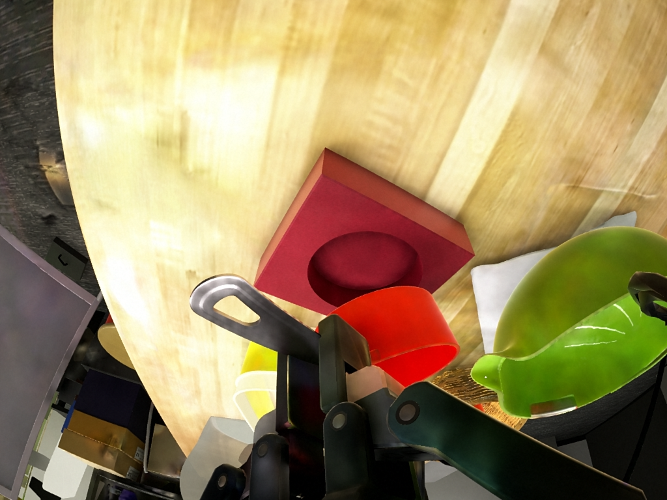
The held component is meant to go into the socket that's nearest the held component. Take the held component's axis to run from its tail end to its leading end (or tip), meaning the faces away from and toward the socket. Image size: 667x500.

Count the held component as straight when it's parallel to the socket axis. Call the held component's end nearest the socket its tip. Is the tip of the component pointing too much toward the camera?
Yes
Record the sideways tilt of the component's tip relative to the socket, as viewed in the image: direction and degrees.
Left, 16°
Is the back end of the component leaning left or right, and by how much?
Right, 16°
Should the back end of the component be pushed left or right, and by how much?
Left, 16°
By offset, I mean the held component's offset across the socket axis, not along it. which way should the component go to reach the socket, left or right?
left
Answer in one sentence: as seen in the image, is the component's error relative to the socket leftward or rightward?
Its error is rightward.
